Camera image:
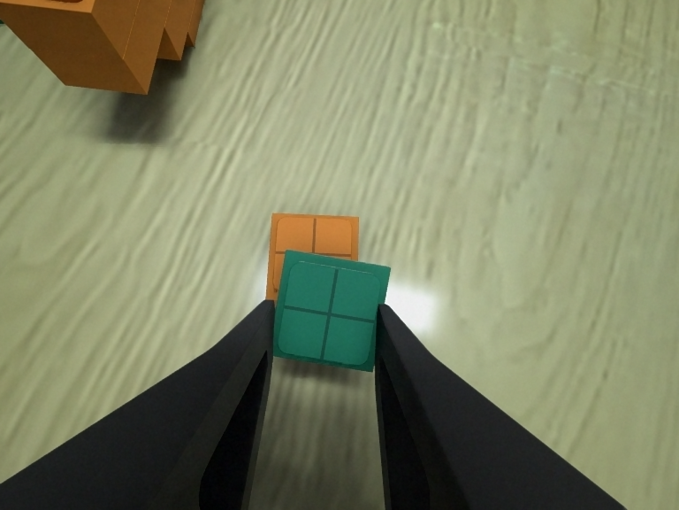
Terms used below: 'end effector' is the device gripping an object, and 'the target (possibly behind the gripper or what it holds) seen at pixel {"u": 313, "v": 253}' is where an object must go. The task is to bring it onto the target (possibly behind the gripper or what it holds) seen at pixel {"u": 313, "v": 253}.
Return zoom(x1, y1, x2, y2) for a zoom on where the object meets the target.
zoom(200, 130, 570, 500)
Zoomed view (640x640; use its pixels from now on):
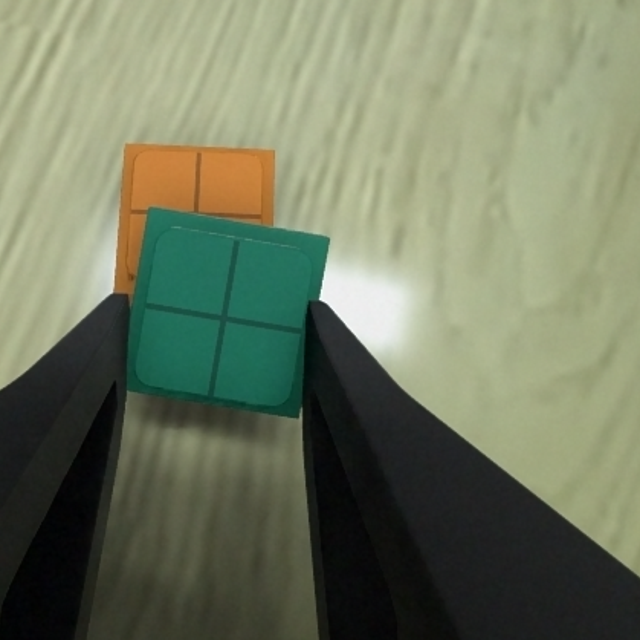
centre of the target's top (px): (196, 214)
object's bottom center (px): (224, 305)
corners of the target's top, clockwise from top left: (132, 146), (265, 152), (262, 284), (122, 278)
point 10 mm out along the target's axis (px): (194, 200)
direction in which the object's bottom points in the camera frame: [-0.02, -0.02, 1.00]
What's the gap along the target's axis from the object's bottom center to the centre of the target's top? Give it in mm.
Hard to tell when looking along the axis: roughly 2 to 17 mm. A side view would settle it.
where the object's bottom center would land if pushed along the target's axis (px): (223, 308)
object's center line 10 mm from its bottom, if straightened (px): (225, 298)
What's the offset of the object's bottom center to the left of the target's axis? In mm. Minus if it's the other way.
-5.6
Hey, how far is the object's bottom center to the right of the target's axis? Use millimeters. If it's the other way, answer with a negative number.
5.6
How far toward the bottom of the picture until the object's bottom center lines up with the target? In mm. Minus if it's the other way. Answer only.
-18.6
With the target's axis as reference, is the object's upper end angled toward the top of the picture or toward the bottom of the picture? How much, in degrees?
down, 15 deg
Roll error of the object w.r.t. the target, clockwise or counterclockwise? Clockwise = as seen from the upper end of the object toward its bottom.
clockwise
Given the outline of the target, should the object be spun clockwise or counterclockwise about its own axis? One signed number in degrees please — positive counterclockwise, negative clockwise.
7
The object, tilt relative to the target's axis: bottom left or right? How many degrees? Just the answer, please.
right, 1 deg
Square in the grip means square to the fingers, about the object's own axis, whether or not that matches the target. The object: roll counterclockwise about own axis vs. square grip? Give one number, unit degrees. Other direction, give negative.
-7
